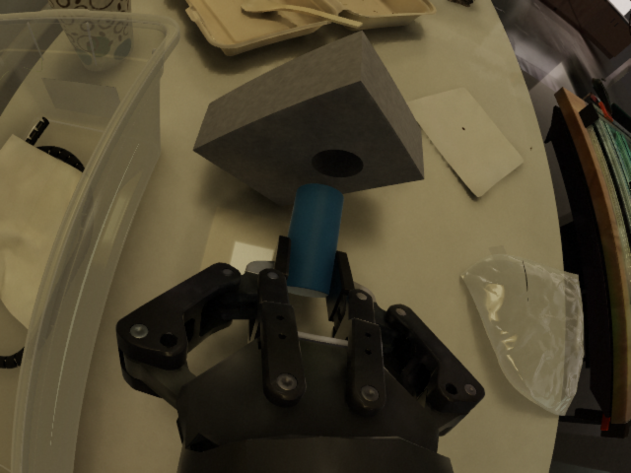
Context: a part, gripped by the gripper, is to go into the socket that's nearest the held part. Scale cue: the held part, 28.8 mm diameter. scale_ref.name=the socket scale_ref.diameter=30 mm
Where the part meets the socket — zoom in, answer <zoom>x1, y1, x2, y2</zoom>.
<zoom>220, 70, 440, 290</zoom>
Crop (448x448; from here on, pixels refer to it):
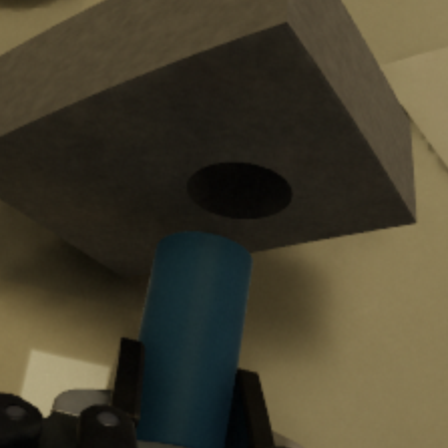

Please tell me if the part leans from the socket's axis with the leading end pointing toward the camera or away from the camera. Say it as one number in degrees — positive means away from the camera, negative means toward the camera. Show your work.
If it were straight, the part would be seen about 63° from end-on
It's seen about 64° from end-on
Its back end leans 64 - 63 = 1° away from the camera, so its leading end points toward the camera
So: -1

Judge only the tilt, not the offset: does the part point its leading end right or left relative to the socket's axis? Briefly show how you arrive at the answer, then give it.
Leading end at (204, 254)
50 mm back along its center line: (175, 420)
If it were straight, that would be at (185, 421)
The difference has a component of 10.0 px left
At about 3.72 px/mm, that's 10.0 / 3.72 = 2.7 mm
Its back end leans asin(2.7 / 50) = 3° that way, so its leading end points right
So: Right

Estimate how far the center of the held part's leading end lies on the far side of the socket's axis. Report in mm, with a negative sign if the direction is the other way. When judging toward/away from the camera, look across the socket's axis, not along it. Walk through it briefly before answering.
Leading end at (204, 254), socket at (239, 192)
Gap along the axis ≈ 13.5 mm
Pushed straight in, it lands at (209, 215)
Its miss has a component of 25.7 px away from the camera
Scale that way ≈ 1.76 px/mm
Offset = 25.7 / 1.76 = 14.6 mm
So: +14.6

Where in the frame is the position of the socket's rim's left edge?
(186, 187)

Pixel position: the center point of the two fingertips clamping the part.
(180, 384)

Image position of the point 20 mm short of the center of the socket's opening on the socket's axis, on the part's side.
(233, 254)

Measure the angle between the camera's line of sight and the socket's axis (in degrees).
58 deg

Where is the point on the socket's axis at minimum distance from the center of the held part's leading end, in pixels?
(235, 234)
